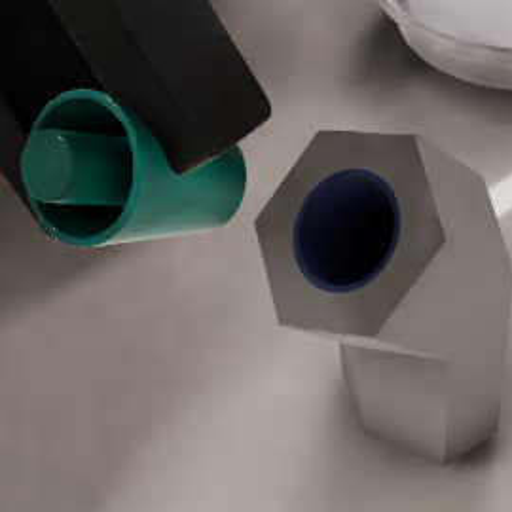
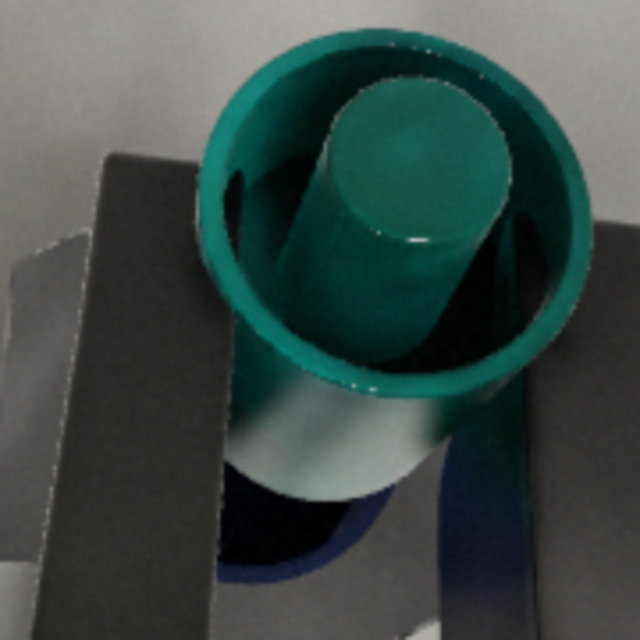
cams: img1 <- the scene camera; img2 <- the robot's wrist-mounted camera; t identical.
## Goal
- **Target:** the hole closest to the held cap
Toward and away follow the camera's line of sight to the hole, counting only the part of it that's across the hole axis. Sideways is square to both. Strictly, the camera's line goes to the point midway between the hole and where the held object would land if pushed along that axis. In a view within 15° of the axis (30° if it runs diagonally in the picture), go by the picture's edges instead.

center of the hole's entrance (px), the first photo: [345, 230]
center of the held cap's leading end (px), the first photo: [203, 177]
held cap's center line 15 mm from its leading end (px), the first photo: [125, 171]
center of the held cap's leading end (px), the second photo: [318, 369]
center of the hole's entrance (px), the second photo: [250, 424]
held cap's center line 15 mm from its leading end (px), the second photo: [368, 266]
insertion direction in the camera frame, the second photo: [-0.08, 0.28, 0.96]
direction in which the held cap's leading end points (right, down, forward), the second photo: [-0.16, 0.48, 0.86]
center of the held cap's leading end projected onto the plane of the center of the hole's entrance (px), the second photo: [278, 431]
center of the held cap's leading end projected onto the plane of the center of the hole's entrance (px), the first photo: [335, 233]
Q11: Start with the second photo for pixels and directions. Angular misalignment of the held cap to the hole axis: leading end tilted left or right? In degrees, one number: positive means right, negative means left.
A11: -5
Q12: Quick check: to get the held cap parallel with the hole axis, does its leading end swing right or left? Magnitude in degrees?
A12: 5° right
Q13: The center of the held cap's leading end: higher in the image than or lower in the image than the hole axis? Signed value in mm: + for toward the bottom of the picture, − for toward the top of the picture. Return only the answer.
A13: 0.4
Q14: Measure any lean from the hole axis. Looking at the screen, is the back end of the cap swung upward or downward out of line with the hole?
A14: upward
